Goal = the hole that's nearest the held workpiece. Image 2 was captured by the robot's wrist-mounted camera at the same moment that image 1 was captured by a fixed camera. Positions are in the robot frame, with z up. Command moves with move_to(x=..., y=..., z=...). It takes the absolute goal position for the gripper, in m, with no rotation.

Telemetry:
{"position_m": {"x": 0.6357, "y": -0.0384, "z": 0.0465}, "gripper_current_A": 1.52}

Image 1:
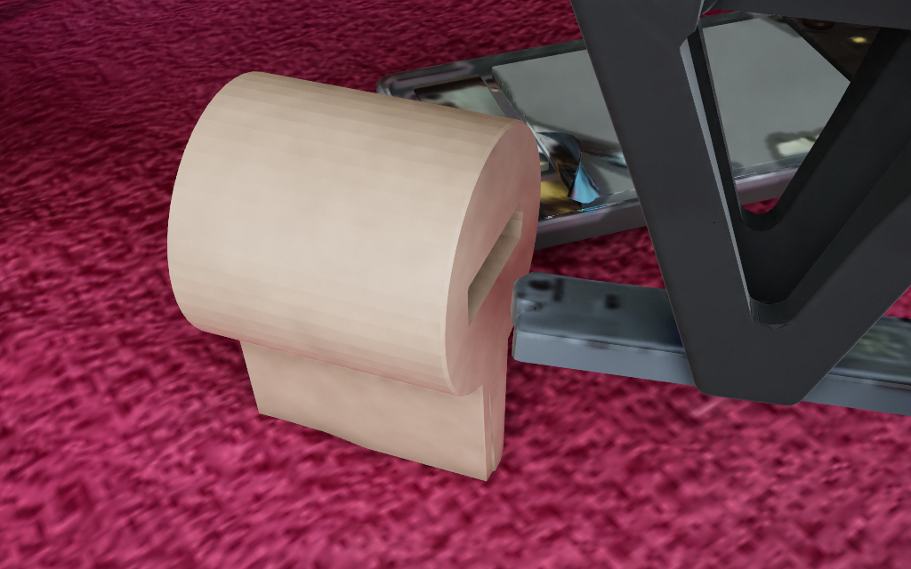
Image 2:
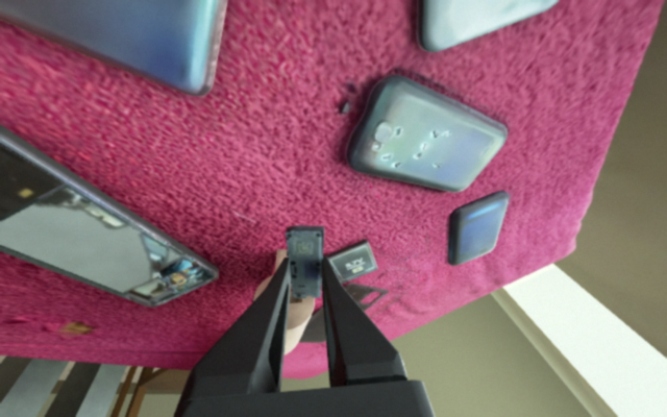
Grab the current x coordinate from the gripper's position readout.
0.6357 m
